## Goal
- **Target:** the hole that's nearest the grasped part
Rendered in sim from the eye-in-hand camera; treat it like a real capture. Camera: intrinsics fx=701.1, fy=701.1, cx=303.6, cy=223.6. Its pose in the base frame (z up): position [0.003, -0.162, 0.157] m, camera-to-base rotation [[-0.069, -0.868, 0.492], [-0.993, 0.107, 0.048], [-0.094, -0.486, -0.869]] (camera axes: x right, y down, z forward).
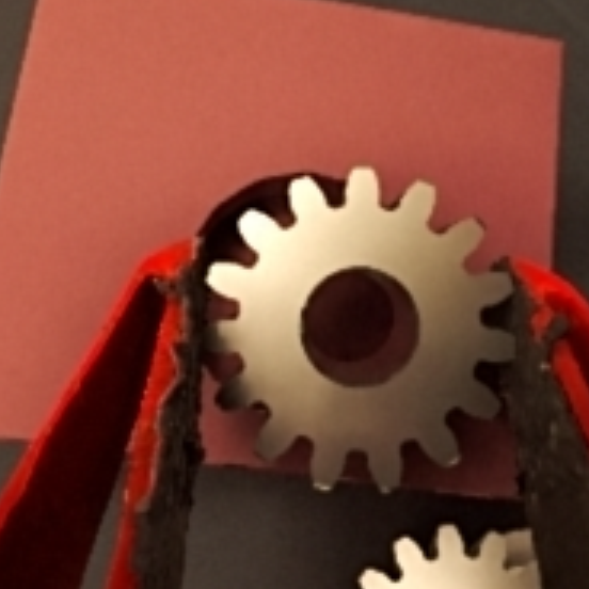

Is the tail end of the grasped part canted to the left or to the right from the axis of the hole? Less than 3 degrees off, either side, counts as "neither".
left

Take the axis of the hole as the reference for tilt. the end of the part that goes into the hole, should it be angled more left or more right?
left

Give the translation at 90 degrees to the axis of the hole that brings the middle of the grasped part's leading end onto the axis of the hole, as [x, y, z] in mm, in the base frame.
[4.7, 5.8, 2.7]

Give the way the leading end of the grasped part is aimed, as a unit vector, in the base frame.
[0.42, 0.05, -0.90]

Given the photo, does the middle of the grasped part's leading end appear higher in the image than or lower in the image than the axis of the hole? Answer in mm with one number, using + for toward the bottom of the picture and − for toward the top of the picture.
4.7

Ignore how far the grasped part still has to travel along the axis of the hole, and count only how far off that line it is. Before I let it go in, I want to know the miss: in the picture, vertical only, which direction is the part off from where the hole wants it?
Down

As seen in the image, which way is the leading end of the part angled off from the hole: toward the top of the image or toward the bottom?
top

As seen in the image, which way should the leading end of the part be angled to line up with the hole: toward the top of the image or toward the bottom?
bottom
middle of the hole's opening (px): (305, 292)
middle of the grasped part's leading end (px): (348, 316)
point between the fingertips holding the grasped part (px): (353, 287)
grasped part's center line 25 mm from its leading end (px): (359, 326)
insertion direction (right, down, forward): [-0.11, 0.20, 0.97]
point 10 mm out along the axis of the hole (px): (311, 285)
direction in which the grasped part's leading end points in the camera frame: [0.01, 0.08, 1.00]

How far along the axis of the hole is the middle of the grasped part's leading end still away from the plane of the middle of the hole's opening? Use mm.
Hard to tell from nearly end-on: probably 0 to 13 mm. A look from the side would help.
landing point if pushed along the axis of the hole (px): (340, 319)
